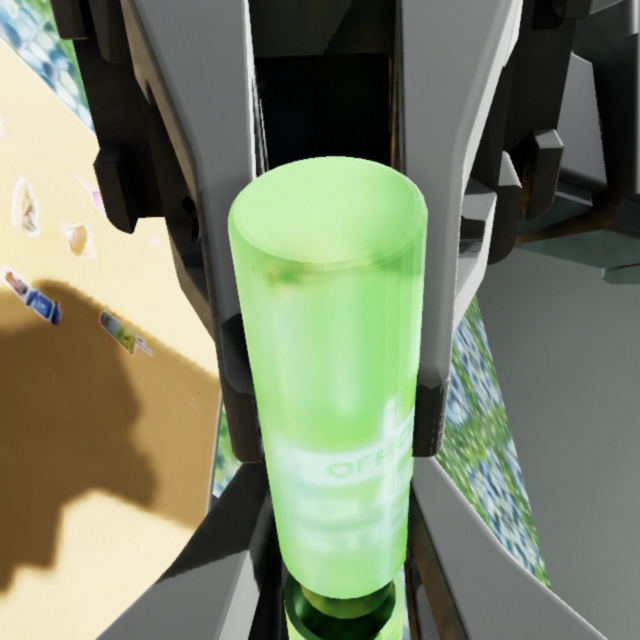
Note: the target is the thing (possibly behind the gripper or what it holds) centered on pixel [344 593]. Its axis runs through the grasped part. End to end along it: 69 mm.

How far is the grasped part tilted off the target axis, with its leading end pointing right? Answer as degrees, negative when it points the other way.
1
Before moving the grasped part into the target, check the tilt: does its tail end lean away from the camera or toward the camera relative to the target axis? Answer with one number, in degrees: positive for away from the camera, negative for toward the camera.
-1
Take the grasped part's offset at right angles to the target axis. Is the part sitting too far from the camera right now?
Yes
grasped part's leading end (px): (346, 573)
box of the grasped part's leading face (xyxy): [299, 531, 393, 618]
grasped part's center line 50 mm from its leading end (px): (334, 344)
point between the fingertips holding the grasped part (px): (338, 474)
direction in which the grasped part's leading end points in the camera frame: [0.05, 0.73, 0.68]
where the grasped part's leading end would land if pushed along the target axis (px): (346, 582)
